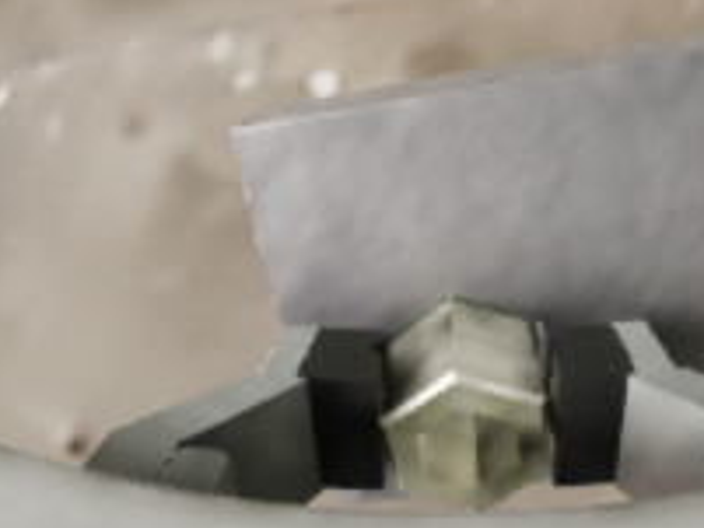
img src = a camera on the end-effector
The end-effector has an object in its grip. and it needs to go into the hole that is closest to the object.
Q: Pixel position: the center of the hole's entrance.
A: (467, 372)
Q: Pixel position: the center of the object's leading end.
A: (465, 364)
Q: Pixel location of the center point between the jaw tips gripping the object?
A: (465, 366)
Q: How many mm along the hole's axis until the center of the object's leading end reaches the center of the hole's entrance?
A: 0.6 mm
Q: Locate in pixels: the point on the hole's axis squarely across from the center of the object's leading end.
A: (468, 374)
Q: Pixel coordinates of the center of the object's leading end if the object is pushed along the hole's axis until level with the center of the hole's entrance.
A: (465, 362)
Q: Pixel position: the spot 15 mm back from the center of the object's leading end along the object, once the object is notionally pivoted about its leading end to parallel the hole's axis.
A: (466, 422)
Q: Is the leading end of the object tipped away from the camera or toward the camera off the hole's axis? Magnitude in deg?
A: 1° away
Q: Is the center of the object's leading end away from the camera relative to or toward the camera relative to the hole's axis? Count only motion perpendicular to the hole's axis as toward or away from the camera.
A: Toward
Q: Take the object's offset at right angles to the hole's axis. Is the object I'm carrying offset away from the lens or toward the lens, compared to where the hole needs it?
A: It's offset toward the lens.
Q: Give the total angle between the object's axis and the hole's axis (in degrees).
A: 1
